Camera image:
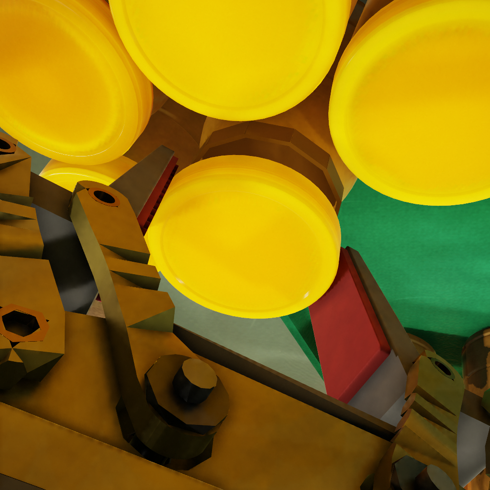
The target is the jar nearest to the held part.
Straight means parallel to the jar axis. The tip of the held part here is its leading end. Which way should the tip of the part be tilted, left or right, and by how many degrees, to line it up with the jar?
Right, 3.1 degrees

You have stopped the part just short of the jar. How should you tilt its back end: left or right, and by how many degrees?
Left, 3.1°

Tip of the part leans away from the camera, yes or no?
Yes

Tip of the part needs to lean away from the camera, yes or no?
No

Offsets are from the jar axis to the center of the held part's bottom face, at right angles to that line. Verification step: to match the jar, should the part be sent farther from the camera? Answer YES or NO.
NO

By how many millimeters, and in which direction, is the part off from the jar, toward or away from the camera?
2.7 mm away from the camera

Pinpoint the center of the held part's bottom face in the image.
(246, 235)

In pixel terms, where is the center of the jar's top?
(260, 201)

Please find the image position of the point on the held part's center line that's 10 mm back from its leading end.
(240, 257)

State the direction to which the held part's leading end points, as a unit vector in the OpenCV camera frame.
[0.17, -0.67, 0.73]

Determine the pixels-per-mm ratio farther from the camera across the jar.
2.2

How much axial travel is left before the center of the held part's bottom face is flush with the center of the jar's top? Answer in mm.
14.0 mm

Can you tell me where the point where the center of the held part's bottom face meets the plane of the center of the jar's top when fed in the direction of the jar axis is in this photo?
(256, 205)
